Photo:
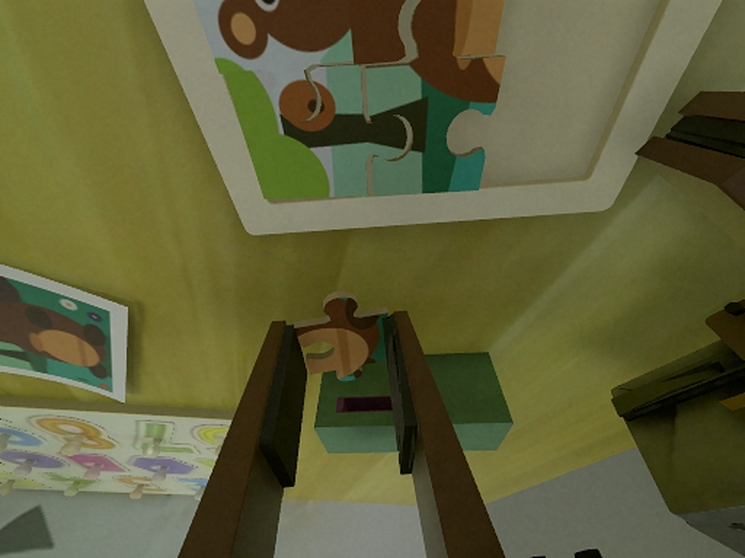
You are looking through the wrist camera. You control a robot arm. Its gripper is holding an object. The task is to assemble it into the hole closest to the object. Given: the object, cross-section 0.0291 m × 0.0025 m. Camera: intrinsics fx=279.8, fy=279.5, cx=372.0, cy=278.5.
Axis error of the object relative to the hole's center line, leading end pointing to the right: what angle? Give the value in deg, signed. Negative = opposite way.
-3
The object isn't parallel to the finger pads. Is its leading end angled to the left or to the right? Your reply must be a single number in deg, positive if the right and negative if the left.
0
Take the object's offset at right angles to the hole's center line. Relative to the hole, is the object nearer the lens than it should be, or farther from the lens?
Farther
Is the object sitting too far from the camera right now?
Yes
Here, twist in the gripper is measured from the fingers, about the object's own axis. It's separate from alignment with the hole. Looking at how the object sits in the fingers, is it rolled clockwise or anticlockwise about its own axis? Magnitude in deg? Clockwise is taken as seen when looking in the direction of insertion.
Anticlockwise, 6°
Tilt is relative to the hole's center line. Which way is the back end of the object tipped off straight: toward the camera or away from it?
The back end is tipped toward the camera.
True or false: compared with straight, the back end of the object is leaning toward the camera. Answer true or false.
true
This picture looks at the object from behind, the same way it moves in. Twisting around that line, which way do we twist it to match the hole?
Clockwise.
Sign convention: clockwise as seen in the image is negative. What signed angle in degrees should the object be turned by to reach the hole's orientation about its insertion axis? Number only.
-12
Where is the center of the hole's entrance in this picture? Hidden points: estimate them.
(379, 403)
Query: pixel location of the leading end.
(350, 377)
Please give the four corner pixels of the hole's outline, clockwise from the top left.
(343, 398), (416, 396), (417, 409), (342, 411)
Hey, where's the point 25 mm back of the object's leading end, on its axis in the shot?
(345, 343)
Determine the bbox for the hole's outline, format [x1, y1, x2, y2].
[342, 396, 417, 411]
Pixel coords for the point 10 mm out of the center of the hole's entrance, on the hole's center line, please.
(378, 392)
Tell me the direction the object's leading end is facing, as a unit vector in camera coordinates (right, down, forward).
[0.01, 0.72, 0.69]
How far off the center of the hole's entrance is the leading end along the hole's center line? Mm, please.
17 mm
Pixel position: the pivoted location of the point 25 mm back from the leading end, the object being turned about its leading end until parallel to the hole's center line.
(340, 341)
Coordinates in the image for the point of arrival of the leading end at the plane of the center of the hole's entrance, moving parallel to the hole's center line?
(355, 397)
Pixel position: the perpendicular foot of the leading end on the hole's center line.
(377, 384)
